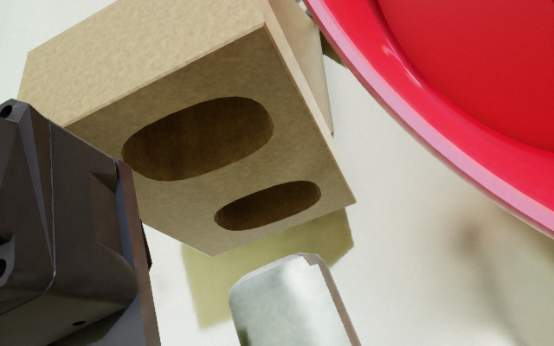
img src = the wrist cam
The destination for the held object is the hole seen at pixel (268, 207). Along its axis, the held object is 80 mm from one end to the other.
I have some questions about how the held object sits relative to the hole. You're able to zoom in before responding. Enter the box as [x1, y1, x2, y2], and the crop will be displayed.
[100, 106, 340, 346]
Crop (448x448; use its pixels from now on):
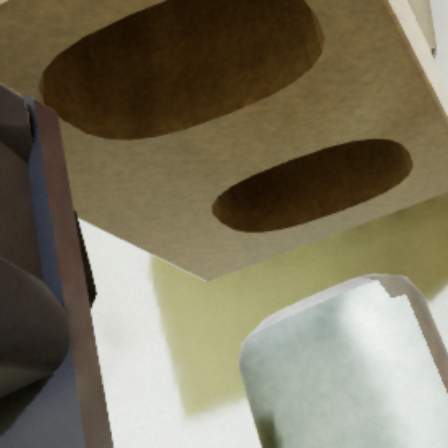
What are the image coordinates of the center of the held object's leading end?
(320, 300)
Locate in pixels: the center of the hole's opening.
(313, 189)
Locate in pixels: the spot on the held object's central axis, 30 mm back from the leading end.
(367, 430)
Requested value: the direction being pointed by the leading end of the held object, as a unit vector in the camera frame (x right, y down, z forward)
[-0.35, -0.84, 0.41]
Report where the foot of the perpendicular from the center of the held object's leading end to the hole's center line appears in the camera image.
(330, 265)
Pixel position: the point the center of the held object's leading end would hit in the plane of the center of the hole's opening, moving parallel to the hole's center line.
(305, 229)
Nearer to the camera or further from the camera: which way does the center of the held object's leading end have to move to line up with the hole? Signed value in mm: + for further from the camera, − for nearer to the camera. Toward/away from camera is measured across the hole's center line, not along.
-20.2
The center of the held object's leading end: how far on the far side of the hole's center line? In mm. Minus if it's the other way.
20.2
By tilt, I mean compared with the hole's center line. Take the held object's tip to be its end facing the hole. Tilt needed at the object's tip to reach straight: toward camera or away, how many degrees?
Away, 7.7°
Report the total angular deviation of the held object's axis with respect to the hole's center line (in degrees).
10.8°
